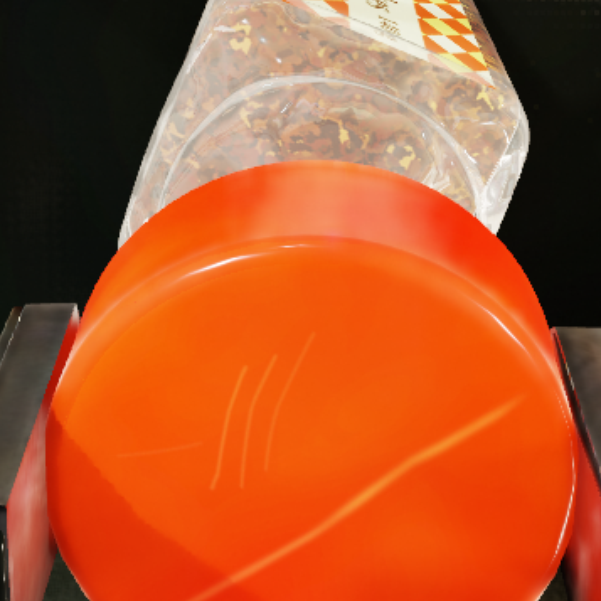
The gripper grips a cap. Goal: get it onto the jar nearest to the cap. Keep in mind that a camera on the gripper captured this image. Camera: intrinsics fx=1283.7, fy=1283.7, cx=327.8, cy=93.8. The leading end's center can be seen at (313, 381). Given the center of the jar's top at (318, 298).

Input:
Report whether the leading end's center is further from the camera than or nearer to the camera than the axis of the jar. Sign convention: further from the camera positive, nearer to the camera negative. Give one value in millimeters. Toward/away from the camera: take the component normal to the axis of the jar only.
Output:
-5.1
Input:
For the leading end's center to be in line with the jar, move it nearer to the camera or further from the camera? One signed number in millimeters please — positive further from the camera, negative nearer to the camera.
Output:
+5.1
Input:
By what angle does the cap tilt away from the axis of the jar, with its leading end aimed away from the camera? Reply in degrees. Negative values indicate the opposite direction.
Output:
+1
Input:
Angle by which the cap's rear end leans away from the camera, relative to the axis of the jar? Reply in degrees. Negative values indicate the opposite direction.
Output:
-1
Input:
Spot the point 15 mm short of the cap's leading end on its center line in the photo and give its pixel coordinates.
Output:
(310, 454)
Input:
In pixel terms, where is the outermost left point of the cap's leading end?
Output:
(73, 372)
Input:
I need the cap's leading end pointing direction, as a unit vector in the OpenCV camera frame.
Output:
[0.01, -0.31, 0.95]
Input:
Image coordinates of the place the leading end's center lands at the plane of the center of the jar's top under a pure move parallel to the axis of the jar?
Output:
(317, 265)
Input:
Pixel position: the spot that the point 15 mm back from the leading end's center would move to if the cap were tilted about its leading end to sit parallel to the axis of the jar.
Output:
(310, 456)
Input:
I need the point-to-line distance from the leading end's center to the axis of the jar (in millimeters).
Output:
5.1 mm
